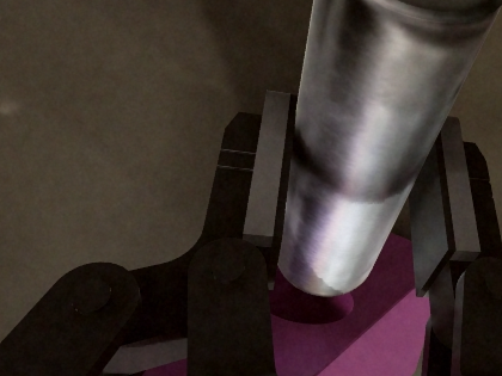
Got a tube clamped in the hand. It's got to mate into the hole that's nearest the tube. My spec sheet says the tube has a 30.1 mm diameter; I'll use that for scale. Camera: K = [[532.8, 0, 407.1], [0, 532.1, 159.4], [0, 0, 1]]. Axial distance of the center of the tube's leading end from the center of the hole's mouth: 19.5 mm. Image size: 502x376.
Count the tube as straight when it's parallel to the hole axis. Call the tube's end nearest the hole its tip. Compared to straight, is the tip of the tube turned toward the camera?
No

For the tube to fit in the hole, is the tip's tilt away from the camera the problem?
Yes

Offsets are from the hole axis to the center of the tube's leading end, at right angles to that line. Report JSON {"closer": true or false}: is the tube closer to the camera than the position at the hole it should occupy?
{"closer": true}

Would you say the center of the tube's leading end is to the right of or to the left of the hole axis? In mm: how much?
3.4 mm right

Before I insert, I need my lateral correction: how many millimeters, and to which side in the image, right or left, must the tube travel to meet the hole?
3.4 mm, left
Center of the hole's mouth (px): [303, 294]
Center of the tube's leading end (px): [325, 250]
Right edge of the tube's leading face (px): [373, 261]
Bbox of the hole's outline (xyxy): [251, 269, 353, 324]
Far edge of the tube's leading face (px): [335, 209]
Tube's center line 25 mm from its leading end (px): [339, 207]
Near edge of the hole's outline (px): [296, 322]
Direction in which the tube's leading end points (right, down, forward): [-0.26, 0.59, 0.76]
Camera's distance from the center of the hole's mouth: 18.0 cm
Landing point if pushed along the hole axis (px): [312, 306]
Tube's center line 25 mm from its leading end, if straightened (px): [343, 173]
